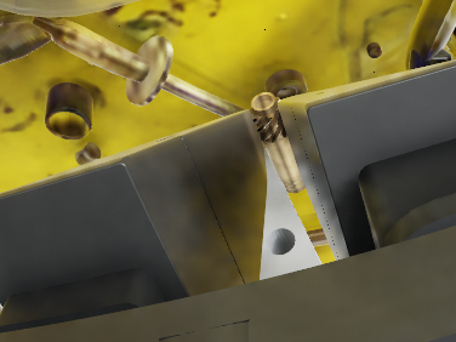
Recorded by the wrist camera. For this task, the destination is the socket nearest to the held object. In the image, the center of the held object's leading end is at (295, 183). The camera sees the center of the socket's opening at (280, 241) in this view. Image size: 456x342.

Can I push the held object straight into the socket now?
No. Tilt the held object's rear end 4 degrees toward the viewer, pivoting on its leading end. Shift the held object 10 mm to the left and 9 mm toward the viewer. Then push it straight in.
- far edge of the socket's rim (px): (275, 229)
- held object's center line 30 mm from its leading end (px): (266, 109)
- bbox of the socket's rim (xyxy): [265, 228, 295, 255]
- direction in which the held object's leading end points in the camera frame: [0.25, 0.65, 0.71]
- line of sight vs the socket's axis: 30 degrees
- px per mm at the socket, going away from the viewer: 3.0
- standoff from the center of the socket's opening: 11 mm
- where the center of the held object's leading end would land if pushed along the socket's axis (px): (303, 203)
